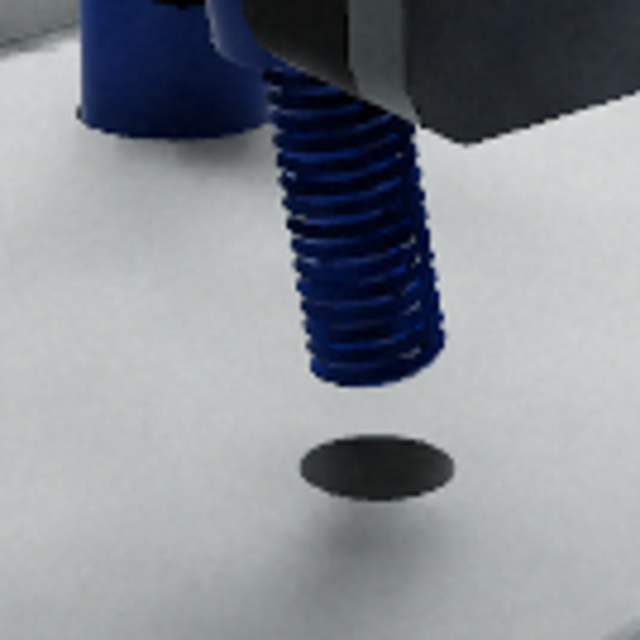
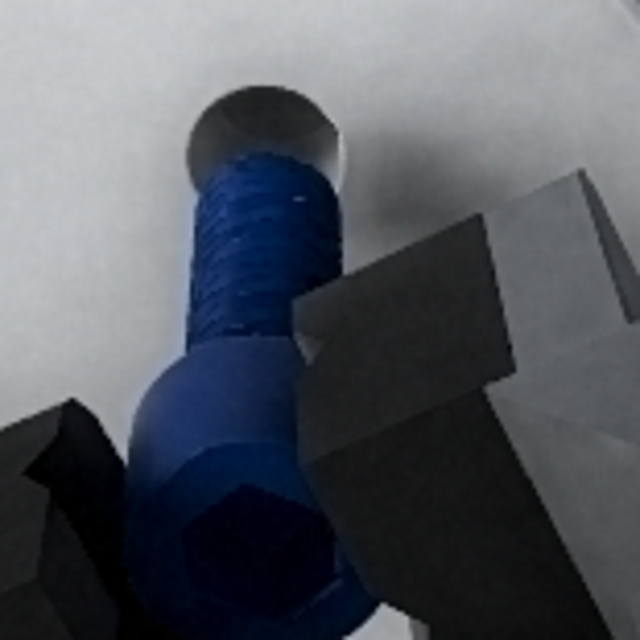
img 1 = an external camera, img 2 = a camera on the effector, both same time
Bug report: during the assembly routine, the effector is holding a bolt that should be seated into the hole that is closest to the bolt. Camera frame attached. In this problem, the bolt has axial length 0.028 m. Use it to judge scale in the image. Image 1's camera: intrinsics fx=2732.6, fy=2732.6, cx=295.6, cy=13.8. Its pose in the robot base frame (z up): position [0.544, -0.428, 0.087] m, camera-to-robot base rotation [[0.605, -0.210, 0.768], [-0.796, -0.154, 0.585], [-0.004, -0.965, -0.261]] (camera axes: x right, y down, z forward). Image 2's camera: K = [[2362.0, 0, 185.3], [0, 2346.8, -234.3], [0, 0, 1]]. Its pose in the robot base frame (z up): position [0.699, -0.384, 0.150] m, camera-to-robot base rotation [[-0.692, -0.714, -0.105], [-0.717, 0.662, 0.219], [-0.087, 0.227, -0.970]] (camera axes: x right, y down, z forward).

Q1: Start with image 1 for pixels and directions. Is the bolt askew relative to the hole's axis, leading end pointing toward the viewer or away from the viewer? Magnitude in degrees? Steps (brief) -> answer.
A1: If it were straight, the bolt would be seen about 68° from end-on
It's seen about 64° from end-on
Its rear end leans 68 - 64 = 4° toward the viewer, so its leading end points away from the viewer
Final answer: Away, 4 degrees
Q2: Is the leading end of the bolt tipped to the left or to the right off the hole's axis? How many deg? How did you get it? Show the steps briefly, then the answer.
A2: Leading end at (379, 358)
10 mm back along its center line: (354, 200)
If it were straight, that would be at (379, 194)
The difference has a component of 25.5 px to the left
At about 17.59 px/mm, that's 25.5 / 17.59 = 1.4 mm
Its rear end leans asin(1.4 / 10) = 8° that way, so its leading end points to the right
Final answer: Right, 8 degrees
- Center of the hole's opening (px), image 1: (377, 465)
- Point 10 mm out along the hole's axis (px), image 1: (378, 306)
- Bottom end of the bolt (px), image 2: (268, 209)
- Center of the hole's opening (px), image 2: (265, 159)
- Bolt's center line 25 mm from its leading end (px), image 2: (260, 506)
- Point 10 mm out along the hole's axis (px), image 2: (255, 230)
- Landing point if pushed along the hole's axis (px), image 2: (275, 160)
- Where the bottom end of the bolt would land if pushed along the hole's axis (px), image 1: (378, 469)
